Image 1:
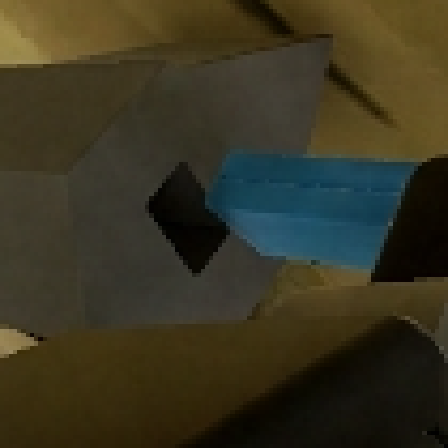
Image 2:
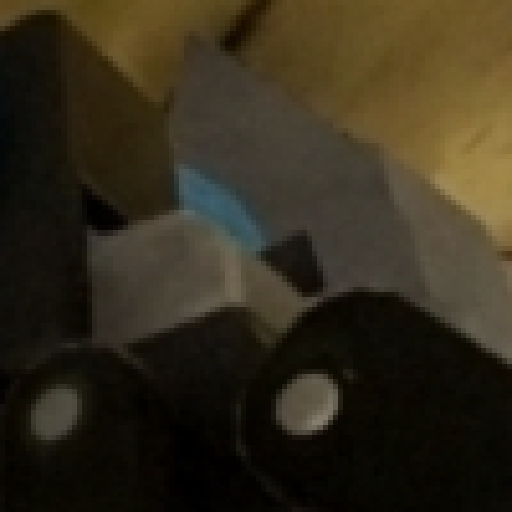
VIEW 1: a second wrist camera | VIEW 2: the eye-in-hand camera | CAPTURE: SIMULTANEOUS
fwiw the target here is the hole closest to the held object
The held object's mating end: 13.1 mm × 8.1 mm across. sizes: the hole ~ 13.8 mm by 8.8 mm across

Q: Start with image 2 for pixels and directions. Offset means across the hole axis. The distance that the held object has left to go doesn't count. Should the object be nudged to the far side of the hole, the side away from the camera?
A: No
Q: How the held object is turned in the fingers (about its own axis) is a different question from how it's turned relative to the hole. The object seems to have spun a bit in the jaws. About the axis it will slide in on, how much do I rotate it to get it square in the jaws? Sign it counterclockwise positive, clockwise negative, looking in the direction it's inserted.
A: -14.8°
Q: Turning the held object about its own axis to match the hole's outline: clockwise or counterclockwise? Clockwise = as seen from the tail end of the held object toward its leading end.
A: clockwise
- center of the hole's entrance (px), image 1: (189, 218)
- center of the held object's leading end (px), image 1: (245, 203)
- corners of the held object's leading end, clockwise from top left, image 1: (228, 148), (286, 202), (261, 256), (200, 204)
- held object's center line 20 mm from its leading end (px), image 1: (366, 215)
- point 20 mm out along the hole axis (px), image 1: (299, 230)
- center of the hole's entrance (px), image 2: (267, 282)
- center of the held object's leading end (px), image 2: (209, 254)
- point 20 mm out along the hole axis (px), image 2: (185, 241)
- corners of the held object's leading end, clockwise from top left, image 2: (152, 262), (236, 195), (269, 245), (182, 313)
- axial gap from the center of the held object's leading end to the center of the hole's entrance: 10.3 mm
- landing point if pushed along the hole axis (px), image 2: (250, 274)
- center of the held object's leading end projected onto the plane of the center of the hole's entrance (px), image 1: (191, 198)
